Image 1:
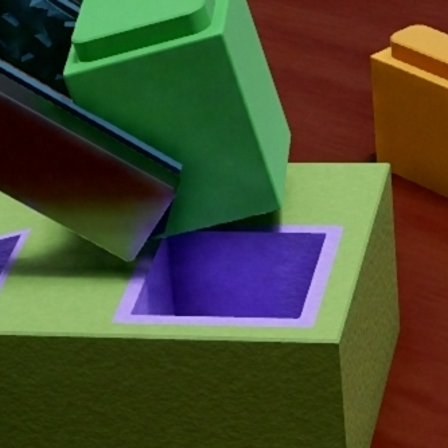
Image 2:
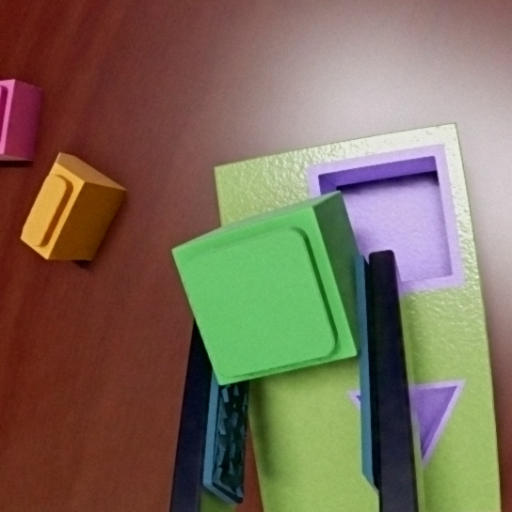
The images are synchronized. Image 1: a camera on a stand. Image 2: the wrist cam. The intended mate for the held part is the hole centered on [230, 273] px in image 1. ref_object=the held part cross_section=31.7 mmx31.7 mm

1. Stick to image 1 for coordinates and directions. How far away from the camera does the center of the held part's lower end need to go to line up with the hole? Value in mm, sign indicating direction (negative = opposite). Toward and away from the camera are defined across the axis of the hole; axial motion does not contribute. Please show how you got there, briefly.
Leading end at (210, 189), hole at (230, 273)
Gap along the axis ≈ 5.8 mm
Pushed straight in, it lands at (213, 215)
Its miss has a component of 59.3 px away from the camera
Scale that way ≈ 2.48 px/mm
Offset = 59.3 / 2.48 = 23.9 mm
Answer: -23.9
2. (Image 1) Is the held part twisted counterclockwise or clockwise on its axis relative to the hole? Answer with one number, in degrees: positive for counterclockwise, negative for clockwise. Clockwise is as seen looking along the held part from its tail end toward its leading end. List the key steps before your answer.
Across its leading end, its midline runs from (135, 208) to (287, 170)
Matched to the hole, that would run from (136, 203) to (286, 175)
So it's rolled about 7° counterclockwise
Answer: 7
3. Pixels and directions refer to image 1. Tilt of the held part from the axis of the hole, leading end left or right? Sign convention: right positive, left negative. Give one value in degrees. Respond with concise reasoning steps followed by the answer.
Leading end at (210, 189)
30 mm back along its center line: (163, 57)
If it were straight, that would be at (196, 52)
The difference has a component of 33.5 px left
At about 5.19 px/mm, that's 33.5 / 5.19 = 6.5 mm
Its tail end leans asin(6.5 / 30) = 13° that way, so its leading end points right
Answer: 13
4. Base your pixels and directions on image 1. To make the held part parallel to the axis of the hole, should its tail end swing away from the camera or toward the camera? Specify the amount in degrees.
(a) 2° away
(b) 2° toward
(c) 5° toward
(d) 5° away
b
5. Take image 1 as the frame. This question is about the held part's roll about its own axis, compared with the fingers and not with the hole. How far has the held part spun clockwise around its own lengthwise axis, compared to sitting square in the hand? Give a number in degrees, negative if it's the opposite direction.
-6
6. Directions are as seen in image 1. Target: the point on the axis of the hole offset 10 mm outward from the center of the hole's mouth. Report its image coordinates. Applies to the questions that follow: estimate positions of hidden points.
(225, 227)
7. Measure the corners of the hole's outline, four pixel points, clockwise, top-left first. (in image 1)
(165, 230), (326, 233), (299, 318), (130, 314)
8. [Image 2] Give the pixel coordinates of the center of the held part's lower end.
(301, 263)
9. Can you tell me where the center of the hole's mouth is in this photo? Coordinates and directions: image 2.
(384, 223)
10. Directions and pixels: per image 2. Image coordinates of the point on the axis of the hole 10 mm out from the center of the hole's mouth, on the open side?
(379, 220)
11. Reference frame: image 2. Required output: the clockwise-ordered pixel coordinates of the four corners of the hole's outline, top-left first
(317, 174), (434, 155), (452, 275), (334, 290)
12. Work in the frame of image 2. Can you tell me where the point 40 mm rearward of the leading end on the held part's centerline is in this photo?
(260, 303)
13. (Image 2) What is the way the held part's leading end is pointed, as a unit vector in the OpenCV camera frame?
[0.21, -0.30, 0.93]
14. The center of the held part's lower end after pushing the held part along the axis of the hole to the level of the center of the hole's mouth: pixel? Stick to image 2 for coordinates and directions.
(306, 263)
